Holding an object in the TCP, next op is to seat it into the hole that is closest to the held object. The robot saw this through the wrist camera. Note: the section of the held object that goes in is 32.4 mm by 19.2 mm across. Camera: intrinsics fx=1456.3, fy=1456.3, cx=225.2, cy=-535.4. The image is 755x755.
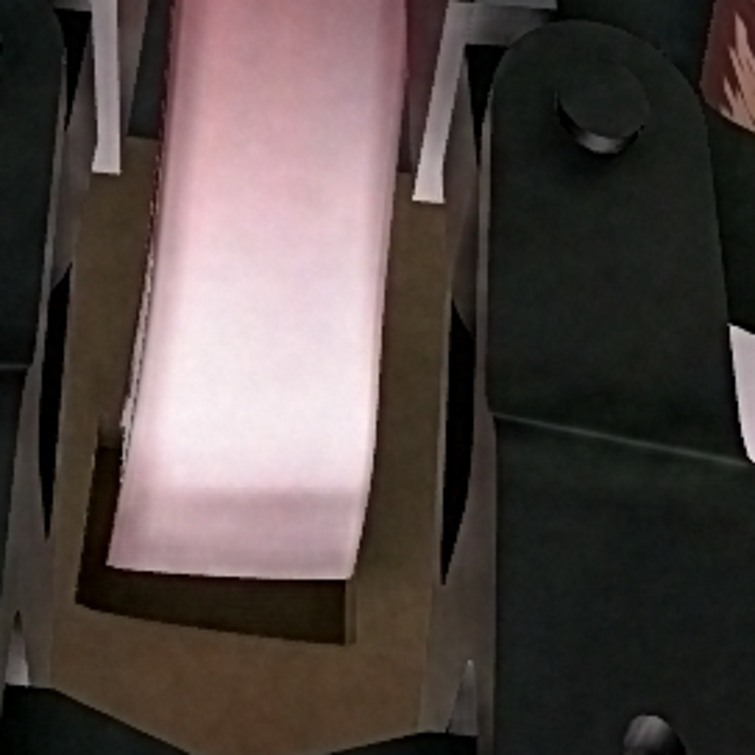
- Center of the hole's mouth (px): (220, 524)
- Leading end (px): (230, 495)
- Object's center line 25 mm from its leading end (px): (238, 407)
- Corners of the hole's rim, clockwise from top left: (99, 410), (356, 445), (355, 650), (71, 610)
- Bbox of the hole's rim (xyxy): [71, 410, 356, 650]
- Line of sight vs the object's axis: 22 deg
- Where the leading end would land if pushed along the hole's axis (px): (227, 509)

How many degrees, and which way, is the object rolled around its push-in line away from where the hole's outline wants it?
3° counterclockwise.

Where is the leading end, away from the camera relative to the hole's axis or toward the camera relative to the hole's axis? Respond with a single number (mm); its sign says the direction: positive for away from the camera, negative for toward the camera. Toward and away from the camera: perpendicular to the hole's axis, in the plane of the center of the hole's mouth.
1.9

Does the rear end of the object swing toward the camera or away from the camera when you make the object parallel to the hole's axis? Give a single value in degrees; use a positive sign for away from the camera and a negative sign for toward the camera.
1

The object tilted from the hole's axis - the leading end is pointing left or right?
Right
